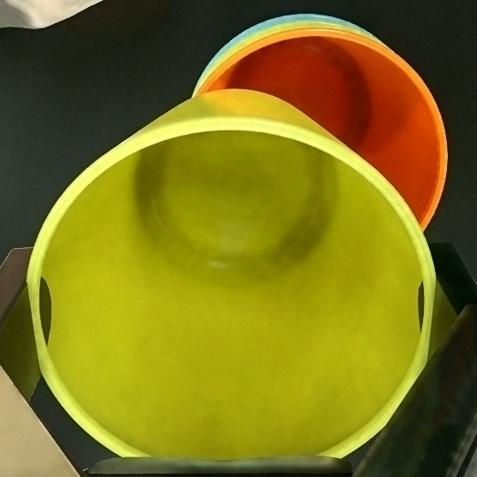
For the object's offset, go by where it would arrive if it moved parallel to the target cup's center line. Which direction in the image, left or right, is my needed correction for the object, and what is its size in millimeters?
Right, 22 mm
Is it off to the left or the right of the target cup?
left
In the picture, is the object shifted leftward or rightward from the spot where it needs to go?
It's shifted leftward.
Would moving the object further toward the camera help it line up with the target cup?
Yes
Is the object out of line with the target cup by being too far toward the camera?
No
